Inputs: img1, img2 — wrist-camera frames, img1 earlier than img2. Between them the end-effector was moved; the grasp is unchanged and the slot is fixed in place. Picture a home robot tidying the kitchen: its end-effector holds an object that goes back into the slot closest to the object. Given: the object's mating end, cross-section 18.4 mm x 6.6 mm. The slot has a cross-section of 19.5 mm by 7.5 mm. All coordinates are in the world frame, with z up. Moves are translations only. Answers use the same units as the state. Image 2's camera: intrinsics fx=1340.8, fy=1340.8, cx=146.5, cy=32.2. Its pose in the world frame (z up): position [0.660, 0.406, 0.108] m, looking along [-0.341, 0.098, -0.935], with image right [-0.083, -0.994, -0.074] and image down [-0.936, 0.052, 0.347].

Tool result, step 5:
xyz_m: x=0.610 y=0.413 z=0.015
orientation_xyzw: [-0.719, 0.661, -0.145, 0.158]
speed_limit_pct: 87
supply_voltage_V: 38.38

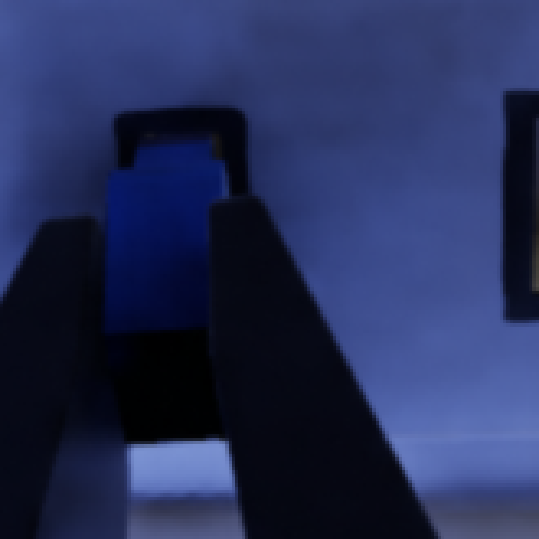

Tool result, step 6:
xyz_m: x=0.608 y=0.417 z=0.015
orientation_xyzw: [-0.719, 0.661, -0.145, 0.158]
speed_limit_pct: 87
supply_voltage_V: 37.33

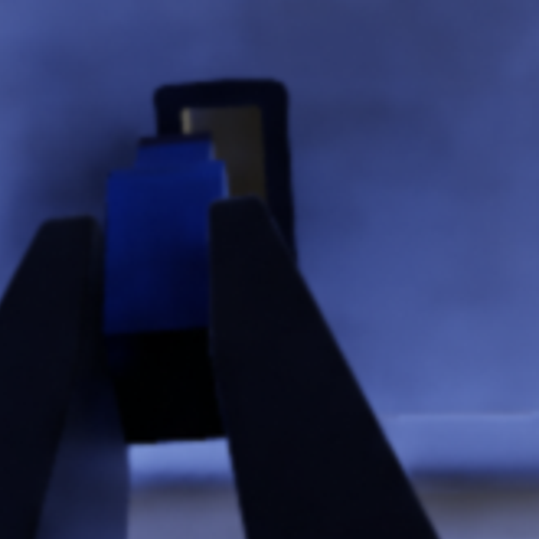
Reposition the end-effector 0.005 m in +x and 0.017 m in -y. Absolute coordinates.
x=0.613 y=0.400 z=0.015
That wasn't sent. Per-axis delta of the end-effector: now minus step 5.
x=-0.002 y=0.004 z=0.000
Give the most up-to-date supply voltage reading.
37.33 V
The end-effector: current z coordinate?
0.015 m
